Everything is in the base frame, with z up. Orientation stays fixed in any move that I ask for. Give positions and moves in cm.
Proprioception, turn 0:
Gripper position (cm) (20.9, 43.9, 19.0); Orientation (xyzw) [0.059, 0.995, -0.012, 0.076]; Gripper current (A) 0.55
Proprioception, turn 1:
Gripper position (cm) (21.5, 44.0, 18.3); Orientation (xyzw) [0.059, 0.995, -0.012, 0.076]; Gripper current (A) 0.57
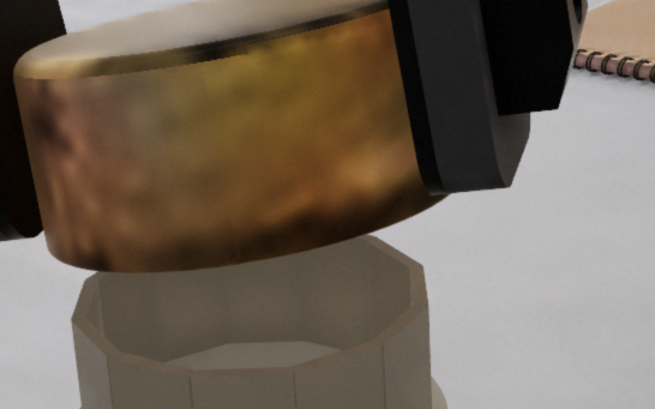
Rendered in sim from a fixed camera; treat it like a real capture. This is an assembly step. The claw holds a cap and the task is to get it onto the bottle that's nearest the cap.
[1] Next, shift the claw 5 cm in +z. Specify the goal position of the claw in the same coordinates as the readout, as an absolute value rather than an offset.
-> (21.5, 44.0, 23.3)
